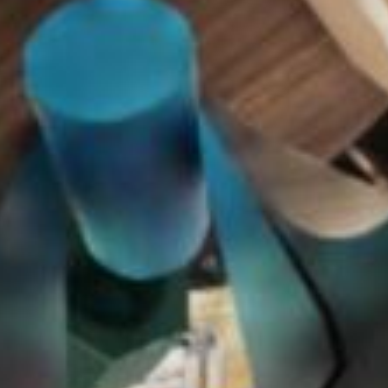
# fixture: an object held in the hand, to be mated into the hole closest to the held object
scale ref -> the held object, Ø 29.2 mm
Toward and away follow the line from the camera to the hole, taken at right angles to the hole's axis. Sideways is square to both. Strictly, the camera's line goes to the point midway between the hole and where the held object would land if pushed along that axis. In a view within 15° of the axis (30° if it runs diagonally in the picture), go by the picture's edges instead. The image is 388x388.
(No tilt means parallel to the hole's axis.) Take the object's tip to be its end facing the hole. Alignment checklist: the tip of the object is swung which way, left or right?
right
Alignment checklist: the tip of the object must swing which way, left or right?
left
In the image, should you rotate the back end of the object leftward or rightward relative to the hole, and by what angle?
Rightward, 19°
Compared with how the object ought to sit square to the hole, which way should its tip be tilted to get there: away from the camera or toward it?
Toward it
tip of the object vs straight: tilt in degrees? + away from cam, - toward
+14°
